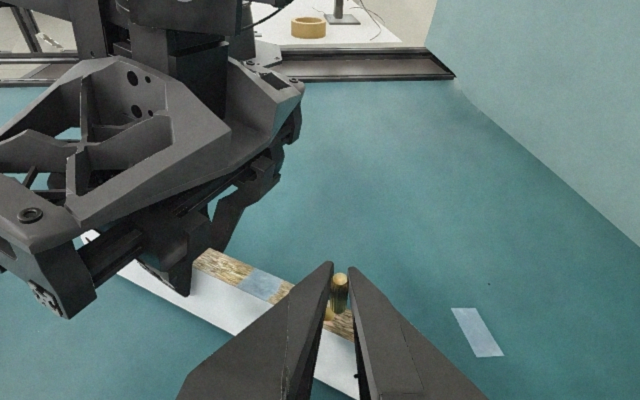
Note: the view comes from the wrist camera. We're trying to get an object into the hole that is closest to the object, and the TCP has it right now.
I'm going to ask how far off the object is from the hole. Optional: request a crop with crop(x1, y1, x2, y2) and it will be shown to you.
crop(280, 240, 390, 350)
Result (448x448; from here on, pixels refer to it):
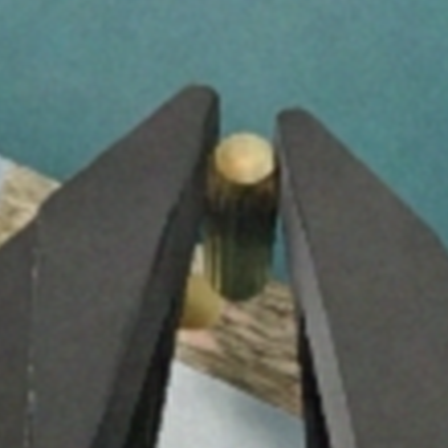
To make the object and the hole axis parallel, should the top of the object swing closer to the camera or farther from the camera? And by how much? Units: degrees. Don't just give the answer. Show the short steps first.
Leading end at [236, 279]
20 mm back along its center line: [243, 182]
If it were straight, that would be at [248, 166]
The difference has a component of 15.2 px closer to the camera
At about 7.57 px/mm, that's 15.2 / 7.57 = 2.0 mm
Its top leans asin(2.0 / 20) = 6° that way, so its leading end points farther from the camera
Final answer: Farther, 6°
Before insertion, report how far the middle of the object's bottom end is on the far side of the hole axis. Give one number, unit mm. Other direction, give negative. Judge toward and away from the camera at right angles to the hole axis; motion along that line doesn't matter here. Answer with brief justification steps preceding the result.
Leading end at [236, 279], hole at [190, 302]
Gap along the axis ≈ 8.7 mm
Pushed straight in, it lands at [232, 323]
Its miss has a component of 16.5 px closer to the camera
Scale that way ≈ 7.35 px/mm
Offset = 16.5 / 7.35 = 2.2 mm
Final answer: -2.2
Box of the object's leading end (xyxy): [205, 250, 268, 308]
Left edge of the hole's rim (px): [156, 298]
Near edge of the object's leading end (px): [234, 308]
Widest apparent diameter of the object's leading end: 63 px
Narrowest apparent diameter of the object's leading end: 57 px
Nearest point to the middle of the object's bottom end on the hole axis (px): [193, 257]
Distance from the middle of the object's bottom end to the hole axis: 5.7 mm
